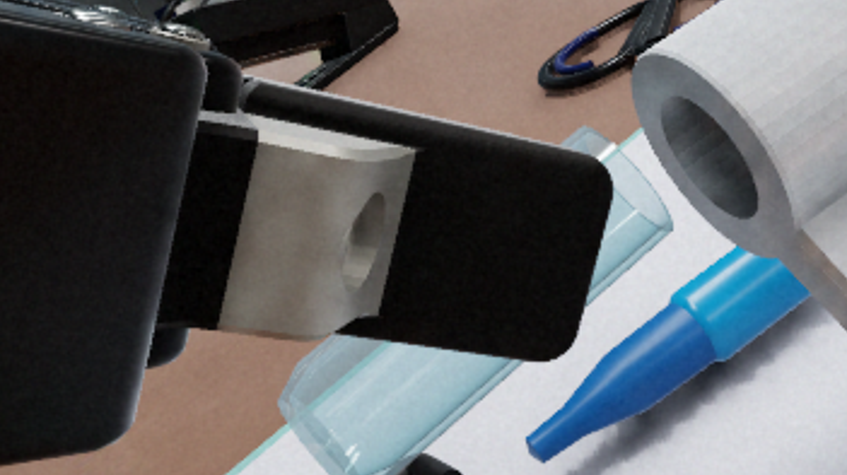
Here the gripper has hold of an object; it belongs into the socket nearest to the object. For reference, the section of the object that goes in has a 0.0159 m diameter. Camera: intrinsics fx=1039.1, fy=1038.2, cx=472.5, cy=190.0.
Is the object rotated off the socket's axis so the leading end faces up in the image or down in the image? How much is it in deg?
up, 6.0 degrees
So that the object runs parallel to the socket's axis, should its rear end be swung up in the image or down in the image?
up
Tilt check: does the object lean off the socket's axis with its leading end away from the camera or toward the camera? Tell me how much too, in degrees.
toward, 4.9 degrees
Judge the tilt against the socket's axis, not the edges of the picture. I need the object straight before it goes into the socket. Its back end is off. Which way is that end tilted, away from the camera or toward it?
Away from the camera.
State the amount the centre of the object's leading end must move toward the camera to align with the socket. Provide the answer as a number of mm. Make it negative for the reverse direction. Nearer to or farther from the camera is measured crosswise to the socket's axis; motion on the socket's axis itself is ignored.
-1
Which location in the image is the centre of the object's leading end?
(625, 179)
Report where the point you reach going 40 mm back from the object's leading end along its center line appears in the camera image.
(351, 414)
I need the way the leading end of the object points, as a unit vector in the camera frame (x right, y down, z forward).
[0.76, -0.64, 0.11]
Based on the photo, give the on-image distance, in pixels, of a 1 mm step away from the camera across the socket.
3.4
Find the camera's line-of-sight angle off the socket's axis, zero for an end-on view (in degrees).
67.6 degrees
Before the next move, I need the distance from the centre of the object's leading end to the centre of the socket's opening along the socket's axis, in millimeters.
10 mm
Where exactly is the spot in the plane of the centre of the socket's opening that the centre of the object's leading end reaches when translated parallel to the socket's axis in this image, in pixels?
(693, 133)
